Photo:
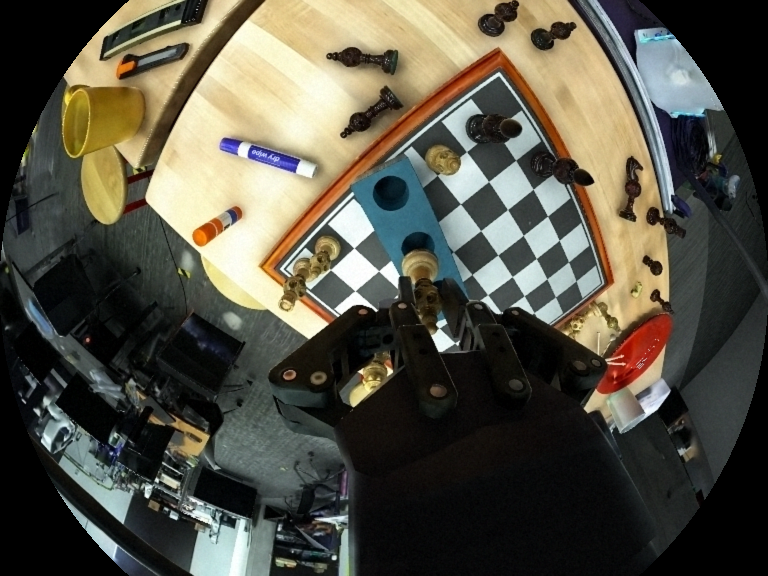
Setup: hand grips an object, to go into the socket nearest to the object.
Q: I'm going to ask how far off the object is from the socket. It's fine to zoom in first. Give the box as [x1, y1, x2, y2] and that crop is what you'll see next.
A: [330, 200, 510, 380]
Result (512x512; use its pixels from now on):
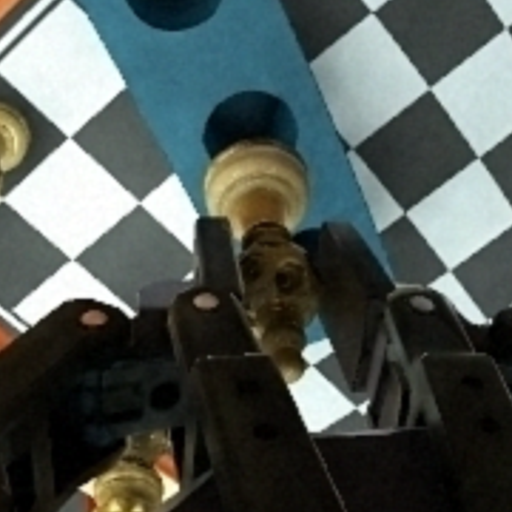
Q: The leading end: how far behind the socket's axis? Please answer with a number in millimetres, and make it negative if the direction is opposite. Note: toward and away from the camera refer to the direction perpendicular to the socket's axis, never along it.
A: -2.5
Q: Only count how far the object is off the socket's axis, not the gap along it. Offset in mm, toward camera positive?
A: 2.5 mm
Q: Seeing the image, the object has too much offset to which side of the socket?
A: The left
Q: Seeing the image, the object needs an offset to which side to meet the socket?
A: The right
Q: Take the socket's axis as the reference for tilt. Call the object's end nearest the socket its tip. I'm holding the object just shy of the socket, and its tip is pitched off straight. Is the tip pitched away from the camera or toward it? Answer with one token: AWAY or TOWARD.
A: TOWARD
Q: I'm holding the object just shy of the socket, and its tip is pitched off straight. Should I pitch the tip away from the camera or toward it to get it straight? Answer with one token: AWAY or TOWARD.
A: AWAY
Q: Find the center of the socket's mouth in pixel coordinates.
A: (251, 135)
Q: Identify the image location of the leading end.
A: (256, 182)
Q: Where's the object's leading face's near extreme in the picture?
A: (244, 137)
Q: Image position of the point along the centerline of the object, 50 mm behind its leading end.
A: (280, 314)
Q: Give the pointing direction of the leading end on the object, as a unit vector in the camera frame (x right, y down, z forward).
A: [0.00, -0.63, 0.78]
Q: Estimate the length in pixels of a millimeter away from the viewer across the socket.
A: 3.0
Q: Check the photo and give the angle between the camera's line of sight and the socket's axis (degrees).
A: 24 degrees
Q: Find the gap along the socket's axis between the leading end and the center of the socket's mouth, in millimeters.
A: 35.5 mm
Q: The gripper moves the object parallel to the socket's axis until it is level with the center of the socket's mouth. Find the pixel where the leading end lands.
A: (243, 129)
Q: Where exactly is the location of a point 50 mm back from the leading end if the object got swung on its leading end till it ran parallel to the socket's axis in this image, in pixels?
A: (281, 292)
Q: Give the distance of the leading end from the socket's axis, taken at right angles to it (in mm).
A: 3.1 mm
